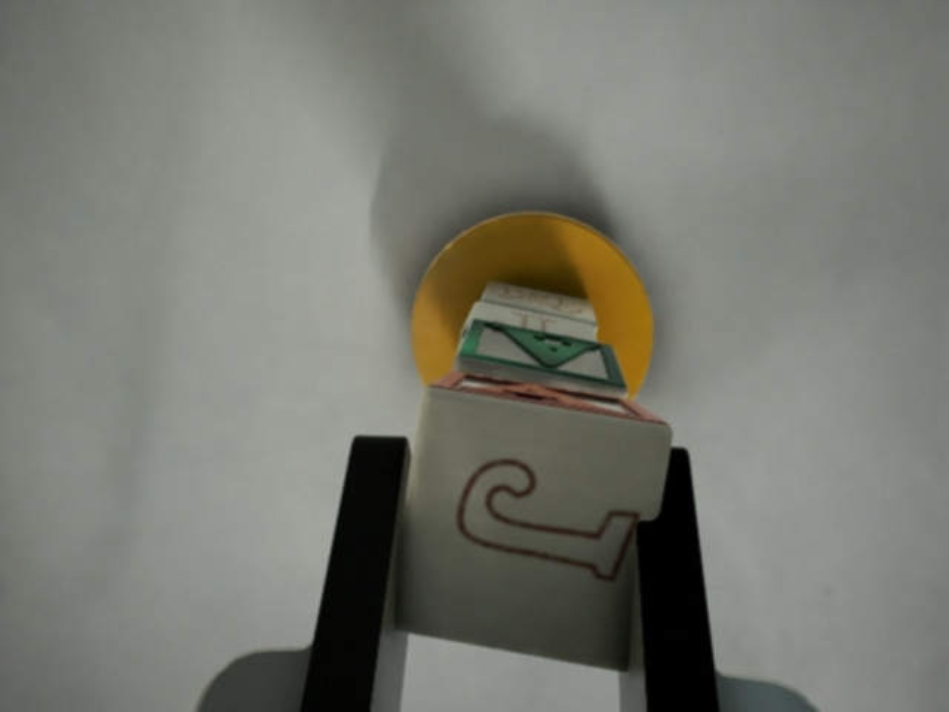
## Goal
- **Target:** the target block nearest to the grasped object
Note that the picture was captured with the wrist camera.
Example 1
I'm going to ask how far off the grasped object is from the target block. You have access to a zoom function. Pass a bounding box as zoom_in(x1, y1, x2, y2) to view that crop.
zoom_in(270, 262, 720, 712)
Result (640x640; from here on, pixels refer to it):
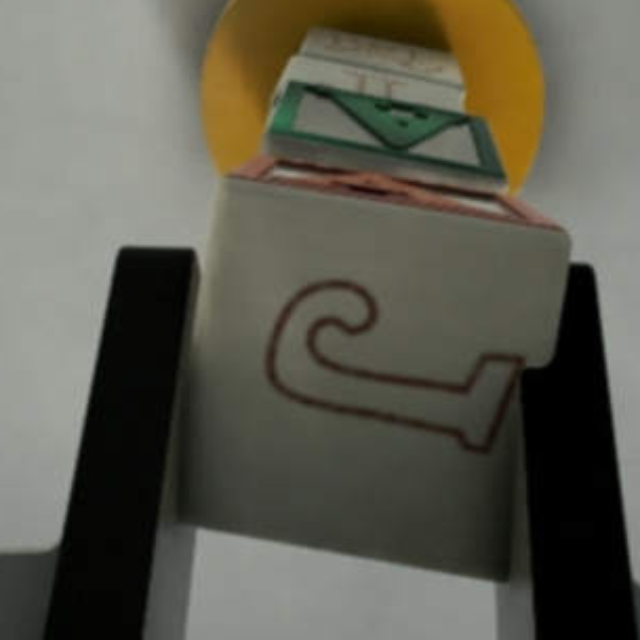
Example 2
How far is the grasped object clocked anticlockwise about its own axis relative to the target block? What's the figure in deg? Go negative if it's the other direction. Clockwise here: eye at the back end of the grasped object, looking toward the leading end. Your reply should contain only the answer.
+2.2
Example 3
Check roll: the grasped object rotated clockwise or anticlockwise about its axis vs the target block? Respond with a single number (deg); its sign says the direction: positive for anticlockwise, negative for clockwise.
+2.2
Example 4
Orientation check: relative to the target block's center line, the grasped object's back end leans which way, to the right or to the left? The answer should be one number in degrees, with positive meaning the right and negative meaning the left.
+1.0
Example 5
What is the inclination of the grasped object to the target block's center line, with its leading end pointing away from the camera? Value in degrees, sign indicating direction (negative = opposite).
+13.1
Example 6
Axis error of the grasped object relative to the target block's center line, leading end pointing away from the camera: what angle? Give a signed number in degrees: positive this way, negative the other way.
+13.1
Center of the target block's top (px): [361, 272]
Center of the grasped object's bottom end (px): [363, 307]
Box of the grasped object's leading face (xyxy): [211, 152, 520, 463]
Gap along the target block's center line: 10.5 mm
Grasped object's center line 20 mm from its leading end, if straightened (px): [358, 398]
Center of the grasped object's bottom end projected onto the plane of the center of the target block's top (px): [365, 271]
